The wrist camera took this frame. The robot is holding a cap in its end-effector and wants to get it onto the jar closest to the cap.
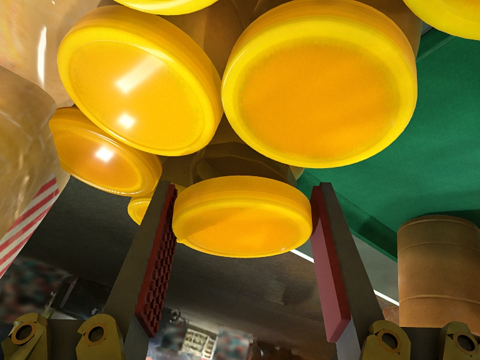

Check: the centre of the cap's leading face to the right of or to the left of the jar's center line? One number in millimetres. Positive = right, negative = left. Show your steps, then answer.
Leading end at (242, 213), jar at (240, 189)
Gap along the axis ≈ 15.6 mm
Pushed straight on, it lands at (249, 184)
Its miss has a component of 8.1 px right
Scale that way ≈ 2.11 px/mm
Offset = 8.1 / 2.11 = 3.8 mm
Answer: 3.8
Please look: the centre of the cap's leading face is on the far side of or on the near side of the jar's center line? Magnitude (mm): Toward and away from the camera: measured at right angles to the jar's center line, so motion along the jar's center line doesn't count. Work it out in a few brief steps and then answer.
Leading end at (242, 213), jar at (240, 189)
Gap along the axis ≈ 15.6 mm
Pushed straight on, it lands at (249, 184)
Its miss has a component of 7.4 px to the near side
Scale that way ≈ 1.1 px/mm
Offset = 7.4 / 1.1 = 6.7 mm
Answer: 6.7 mm to the near side
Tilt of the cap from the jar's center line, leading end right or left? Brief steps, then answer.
Leading end at (242, 213)
10 mm back along its center line: (241, 234)
If it were straight, that would be at (236, 234)
The difference has a component of 5.0 px right
At about 2.39 px/mm, that's 5.0 / 2.39 = 2.1 mm
Its rear end leans asin(2.1 / 10) = 12° that way, so its leading end points left
Answer: Left
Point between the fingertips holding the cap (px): (244, 195)
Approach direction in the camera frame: [0.23, -0.81, 0.54]
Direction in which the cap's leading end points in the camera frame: [0.02, -0.83, 0.55]
